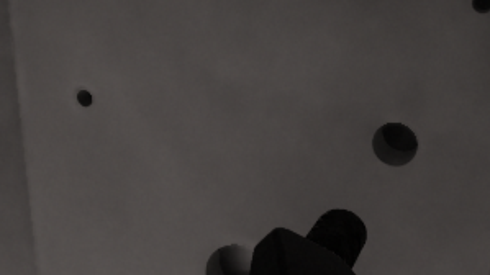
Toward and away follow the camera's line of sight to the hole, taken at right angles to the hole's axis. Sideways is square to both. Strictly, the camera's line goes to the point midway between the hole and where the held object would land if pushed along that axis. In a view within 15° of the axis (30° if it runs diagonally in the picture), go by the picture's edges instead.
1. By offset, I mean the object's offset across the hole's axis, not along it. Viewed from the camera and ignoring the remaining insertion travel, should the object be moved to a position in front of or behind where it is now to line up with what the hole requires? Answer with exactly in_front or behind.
in_front
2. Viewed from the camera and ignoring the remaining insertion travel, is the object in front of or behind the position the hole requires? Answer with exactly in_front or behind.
behind
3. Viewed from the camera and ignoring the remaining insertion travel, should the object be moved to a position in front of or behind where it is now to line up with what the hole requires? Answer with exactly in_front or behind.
in_front
